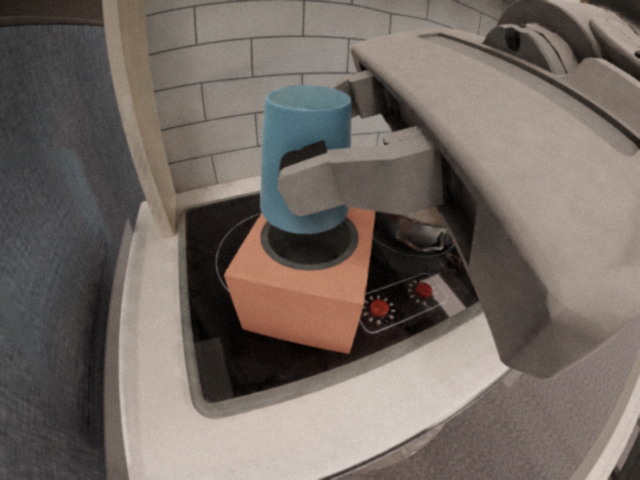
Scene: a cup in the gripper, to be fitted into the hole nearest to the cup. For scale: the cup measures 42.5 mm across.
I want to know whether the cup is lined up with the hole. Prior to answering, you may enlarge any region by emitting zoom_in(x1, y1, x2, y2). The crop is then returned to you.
zoom_in(140, 40, 440, 340)
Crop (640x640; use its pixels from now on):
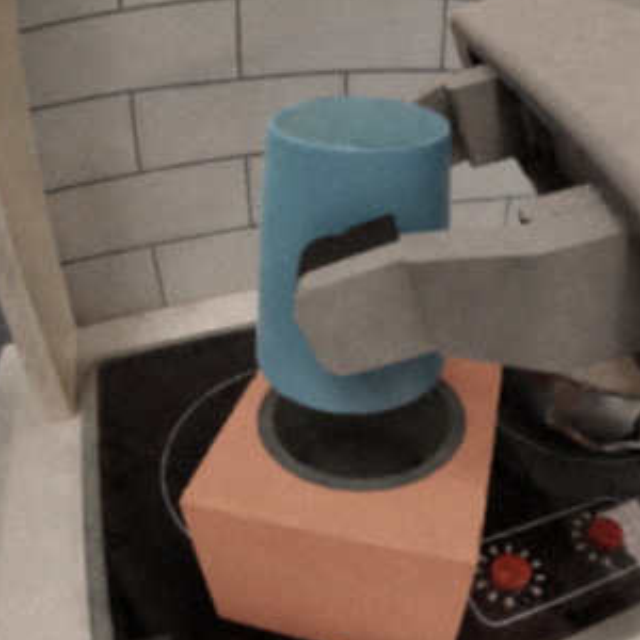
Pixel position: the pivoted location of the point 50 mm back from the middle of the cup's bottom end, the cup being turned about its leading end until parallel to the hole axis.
(353, 123)
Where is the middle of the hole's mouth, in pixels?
(361, 413)
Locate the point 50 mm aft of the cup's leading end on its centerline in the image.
(358, 129)
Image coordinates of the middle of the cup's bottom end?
(351, 346)
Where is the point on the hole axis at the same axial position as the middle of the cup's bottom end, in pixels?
(362, 346)
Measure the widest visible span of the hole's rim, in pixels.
178 px
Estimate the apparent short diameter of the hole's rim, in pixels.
118 px
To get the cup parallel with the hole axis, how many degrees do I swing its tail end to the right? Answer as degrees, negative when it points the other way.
-1
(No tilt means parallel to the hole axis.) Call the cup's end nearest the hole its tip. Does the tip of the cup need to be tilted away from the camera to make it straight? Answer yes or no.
no
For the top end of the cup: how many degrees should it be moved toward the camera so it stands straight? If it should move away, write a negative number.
-5°
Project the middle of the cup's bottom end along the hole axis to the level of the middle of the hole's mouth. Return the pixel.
(351, 414)
